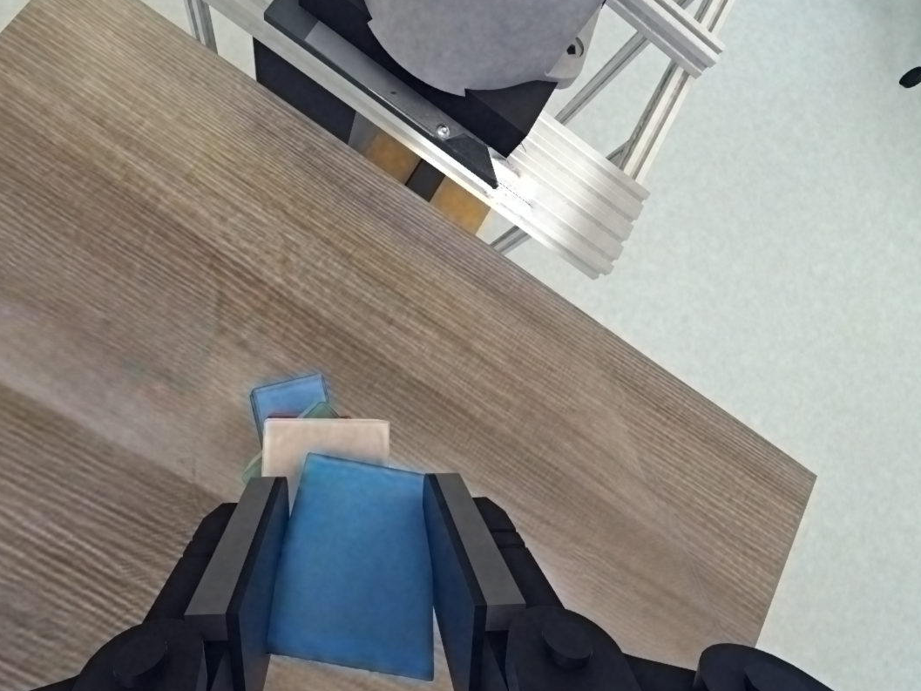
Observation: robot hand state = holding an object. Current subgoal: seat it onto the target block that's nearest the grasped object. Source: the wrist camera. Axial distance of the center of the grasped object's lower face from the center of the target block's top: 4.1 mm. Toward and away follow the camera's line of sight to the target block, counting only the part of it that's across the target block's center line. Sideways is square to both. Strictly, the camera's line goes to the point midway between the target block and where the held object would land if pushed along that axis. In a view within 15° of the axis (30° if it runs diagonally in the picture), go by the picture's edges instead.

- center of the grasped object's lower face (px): [358, 524]
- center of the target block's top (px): [327, 481]
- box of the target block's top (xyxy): [257, 419, 390, 547]
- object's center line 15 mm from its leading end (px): [359, 547]
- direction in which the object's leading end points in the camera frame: [-0.05, 0.07, 1.00]
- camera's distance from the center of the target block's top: 10.6 cm
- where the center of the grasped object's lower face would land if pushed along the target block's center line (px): [355, 519]
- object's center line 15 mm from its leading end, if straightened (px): [371, 546]
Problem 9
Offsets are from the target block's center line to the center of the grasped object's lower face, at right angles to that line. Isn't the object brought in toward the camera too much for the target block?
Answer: No
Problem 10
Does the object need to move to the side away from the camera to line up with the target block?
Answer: No
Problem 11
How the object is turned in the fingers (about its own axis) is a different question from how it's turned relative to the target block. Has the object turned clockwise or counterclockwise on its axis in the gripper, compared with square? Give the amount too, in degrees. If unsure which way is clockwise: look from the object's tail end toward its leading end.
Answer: 11.8° clockwise
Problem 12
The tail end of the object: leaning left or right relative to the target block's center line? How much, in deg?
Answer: 8.1° left
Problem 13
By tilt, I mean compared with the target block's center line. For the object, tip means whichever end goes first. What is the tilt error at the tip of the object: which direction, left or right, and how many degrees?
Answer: Right, 8.1°
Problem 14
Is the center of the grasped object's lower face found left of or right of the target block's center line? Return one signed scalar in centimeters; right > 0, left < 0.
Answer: 0.1
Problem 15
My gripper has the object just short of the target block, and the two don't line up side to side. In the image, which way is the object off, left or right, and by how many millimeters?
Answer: Right, 1 mm
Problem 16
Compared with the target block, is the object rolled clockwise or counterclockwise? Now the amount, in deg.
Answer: 9.9° clockwise
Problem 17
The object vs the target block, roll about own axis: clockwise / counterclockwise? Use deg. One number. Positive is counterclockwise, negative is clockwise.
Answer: -9.9
